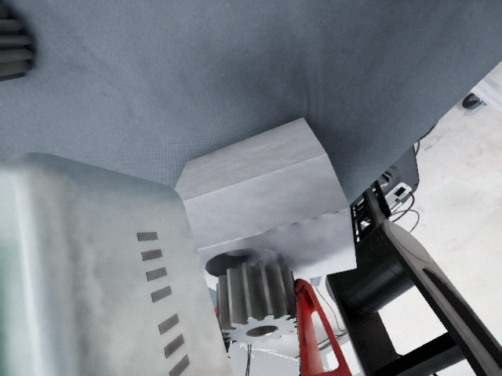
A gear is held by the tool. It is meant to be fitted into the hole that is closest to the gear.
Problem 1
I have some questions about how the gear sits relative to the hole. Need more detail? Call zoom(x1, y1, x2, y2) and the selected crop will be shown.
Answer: zoom(150, 220, 300, 370)
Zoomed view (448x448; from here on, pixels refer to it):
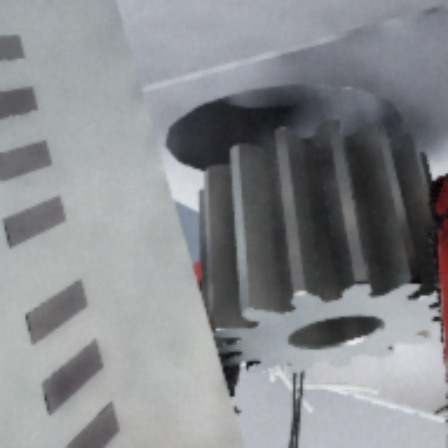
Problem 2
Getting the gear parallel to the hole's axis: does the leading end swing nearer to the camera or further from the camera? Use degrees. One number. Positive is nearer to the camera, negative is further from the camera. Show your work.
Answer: If it were straight, the gear would be seen about 72° from end-on
It's seen about 65° from end-on
Its rear end leans 72 - 65 = 7° nearer to the camera, so its leading end points further from the camera
Final answer: 7
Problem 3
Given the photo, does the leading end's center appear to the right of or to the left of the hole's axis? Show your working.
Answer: Leading end at (313, 178), hole at (285, 136)
Gap along the axis ≈ 5.9 mm
Pushed straight in, it lands at (310, 147)
Its miss has a component of 24.1 px to the right
Scale that way ≈ 5.4 px/mm
Offset = 24.1 / 5.4 = 4.5 mm
Final answer: right
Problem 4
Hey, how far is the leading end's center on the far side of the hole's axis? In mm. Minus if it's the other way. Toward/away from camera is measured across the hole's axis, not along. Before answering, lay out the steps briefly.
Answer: Leading end at (313, 178), hole at (285, 136)
Gap along the axis ≈ 5.9 mm
Pushed straight in, it lands at (310, 147)
Its miss has a component of 12.8 px further from the camera
Scale that way ≈ 2.03 px/mm
Offset = 12.8 / 2.03 = 6.3 mm
Final answer: 6.3
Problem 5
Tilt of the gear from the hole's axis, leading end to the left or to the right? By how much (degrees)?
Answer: left, 3 degrees
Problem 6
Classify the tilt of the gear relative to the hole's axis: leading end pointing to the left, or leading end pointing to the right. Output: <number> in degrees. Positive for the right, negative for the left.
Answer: -3
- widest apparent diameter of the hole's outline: 235 px
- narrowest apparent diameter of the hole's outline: 91 px
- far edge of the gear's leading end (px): (317, 225)
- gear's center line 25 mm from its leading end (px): (336, 329)
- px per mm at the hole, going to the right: 5.5
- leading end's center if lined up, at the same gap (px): (287, 169)
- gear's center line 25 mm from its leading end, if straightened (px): (329, 334)
